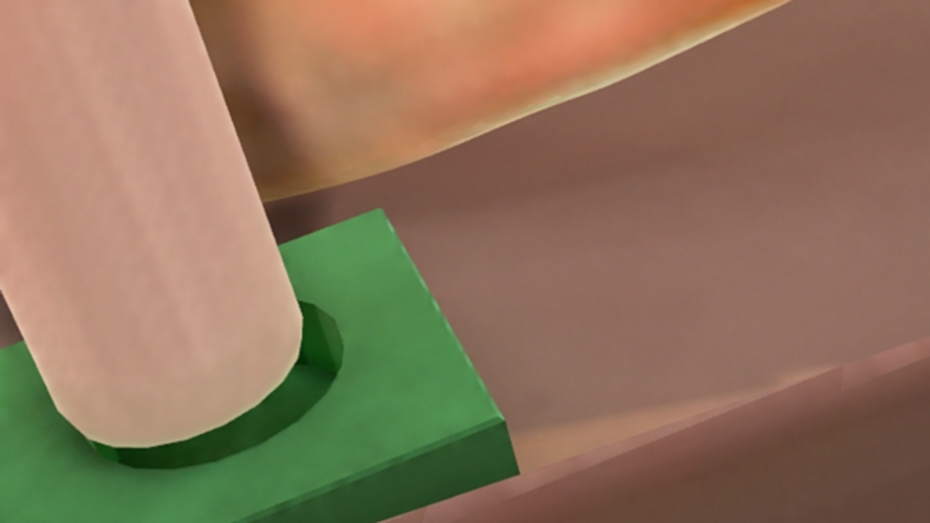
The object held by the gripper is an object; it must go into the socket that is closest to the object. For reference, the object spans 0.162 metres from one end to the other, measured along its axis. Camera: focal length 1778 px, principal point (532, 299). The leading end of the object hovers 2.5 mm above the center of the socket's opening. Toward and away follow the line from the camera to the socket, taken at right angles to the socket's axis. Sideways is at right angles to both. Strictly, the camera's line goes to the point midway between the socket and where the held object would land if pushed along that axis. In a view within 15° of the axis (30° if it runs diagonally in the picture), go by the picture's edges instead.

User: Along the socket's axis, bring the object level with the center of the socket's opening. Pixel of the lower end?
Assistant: (192, 386)
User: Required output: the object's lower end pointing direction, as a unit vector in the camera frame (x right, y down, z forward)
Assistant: [0.22, 0.81, 0.54]
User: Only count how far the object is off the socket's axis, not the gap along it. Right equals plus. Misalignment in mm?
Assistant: -3 mm
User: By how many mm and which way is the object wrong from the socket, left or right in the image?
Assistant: 3 mm left
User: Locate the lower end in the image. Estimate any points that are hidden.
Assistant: (186, 372)
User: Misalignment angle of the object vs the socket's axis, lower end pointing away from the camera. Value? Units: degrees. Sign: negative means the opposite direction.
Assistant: -3
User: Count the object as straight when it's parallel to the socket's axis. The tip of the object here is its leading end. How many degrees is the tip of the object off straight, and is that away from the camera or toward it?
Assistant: 3°, toward the camera
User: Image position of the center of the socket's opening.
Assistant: (213, 378)
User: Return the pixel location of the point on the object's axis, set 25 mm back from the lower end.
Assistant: (123, 219)
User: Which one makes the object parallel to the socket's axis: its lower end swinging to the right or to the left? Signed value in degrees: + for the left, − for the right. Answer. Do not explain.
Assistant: 0
